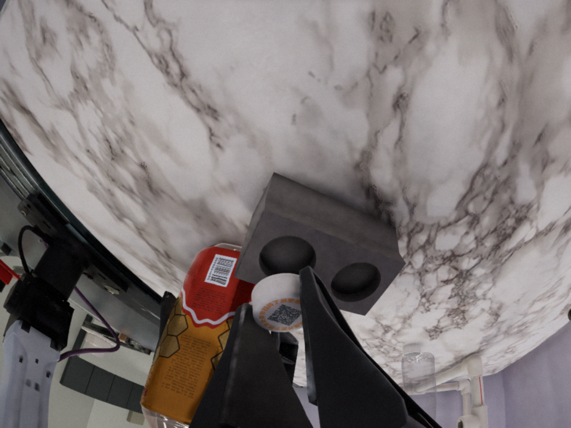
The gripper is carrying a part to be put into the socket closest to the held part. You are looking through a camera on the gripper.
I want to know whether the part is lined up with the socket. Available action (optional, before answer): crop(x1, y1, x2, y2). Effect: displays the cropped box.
crop(220, 230, 340, 350)
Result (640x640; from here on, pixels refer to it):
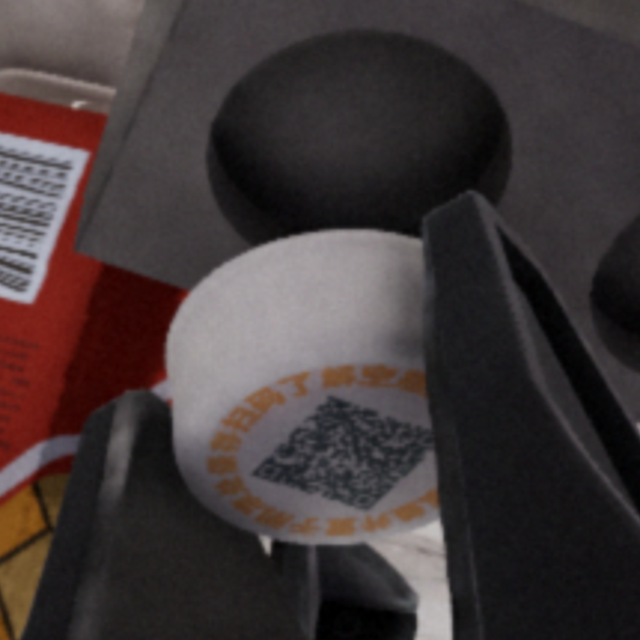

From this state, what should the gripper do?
Tilt the part's tail end 4 deg to the left and 6 deg nearer to the camera, pivoting on its leading end. Shift the part 0.33 cm to the right and 0.45 cm nearer to the camera. Then guide it straight in.
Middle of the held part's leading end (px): (335, 348)
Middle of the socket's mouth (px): (359, 162)
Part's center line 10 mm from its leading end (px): (346, 432)
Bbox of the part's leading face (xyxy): [165, 226, 501, 450]
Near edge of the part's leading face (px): (328, 227)
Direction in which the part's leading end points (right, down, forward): [-0.10, -0.51, 0.85]
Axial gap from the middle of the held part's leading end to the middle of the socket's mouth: 2.30 cm
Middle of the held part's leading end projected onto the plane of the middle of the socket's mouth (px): (329, 199)
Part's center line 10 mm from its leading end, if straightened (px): (337, 426)
